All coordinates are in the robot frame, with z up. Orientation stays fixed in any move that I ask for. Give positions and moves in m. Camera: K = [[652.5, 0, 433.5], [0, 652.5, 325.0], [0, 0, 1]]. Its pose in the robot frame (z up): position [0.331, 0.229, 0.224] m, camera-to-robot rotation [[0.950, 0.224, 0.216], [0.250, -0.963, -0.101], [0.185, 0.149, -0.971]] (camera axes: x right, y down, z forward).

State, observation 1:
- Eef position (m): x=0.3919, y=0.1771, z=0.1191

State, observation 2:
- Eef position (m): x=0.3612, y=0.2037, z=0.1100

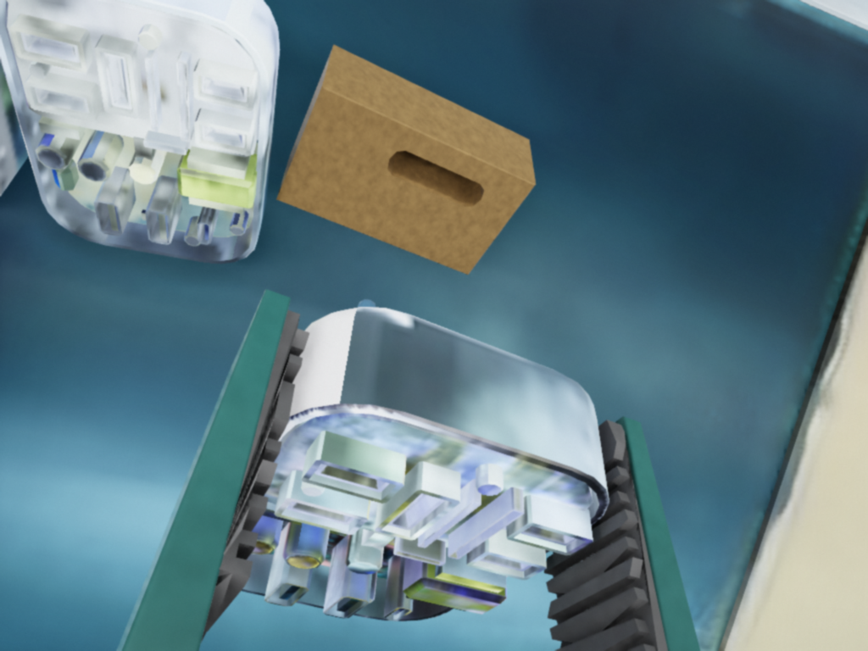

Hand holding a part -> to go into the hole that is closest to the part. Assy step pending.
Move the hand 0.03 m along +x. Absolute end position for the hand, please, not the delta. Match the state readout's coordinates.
x=0.3912, y=0.2037, z=0.1100
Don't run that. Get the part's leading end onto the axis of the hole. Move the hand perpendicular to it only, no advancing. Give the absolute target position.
x=0.3633, y=0.2183, z=0.1222
